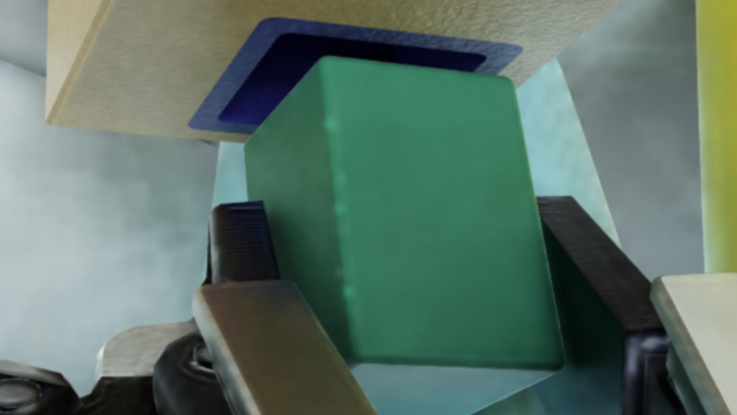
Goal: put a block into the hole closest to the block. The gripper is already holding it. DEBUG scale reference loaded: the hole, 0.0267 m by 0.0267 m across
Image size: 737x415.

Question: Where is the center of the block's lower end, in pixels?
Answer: (372, 110)

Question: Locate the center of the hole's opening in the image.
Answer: (346, 89)

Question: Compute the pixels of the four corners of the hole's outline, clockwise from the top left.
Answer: (281, 31), (491, 55), (400, 138), (214, 121)

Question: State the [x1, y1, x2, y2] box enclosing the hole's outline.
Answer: [214, 31, 491, 138]

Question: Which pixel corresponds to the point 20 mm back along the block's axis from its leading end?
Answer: (392, 261)

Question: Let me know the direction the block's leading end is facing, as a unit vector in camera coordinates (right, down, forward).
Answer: [-0.05, -0.89, 0.45]

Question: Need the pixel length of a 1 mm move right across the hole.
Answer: 8.0

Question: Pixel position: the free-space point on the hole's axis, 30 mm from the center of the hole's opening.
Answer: (364, 322)

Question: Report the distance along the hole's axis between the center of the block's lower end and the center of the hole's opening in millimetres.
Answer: 3.1 mm

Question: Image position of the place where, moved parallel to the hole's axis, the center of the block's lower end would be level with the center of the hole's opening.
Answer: (370, 87)

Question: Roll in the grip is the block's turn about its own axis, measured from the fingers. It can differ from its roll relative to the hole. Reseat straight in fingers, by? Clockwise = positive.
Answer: -18°

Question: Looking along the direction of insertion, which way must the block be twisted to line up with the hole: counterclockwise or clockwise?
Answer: counterclockwise

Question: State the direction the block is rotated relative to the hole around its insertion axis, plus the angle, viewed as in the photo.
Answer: clockwise, 3°

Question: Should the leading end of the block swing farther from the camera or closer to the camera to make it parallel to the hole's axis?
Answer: closer

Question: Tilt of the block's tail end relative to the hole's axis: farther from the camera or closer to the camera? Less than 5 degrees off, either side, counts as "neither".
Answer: neither

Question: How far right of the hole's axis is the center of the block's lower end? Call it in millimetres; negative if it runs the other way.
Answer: 3.1

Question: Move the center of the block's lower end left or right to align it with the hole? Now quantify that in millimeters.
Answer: 3.1 mm left

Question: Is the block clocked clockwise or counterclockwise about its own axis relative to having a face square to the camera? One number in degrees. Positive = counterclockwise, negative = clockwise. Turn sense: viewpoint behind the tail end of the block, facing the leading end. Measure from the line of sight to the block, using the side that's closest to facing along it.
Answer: -29

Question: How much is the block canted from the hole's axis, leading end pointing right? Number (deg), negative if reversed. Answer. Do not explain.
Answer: -2

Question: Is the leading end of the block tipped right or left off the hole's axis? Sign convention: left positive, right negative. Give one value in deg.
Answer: 2
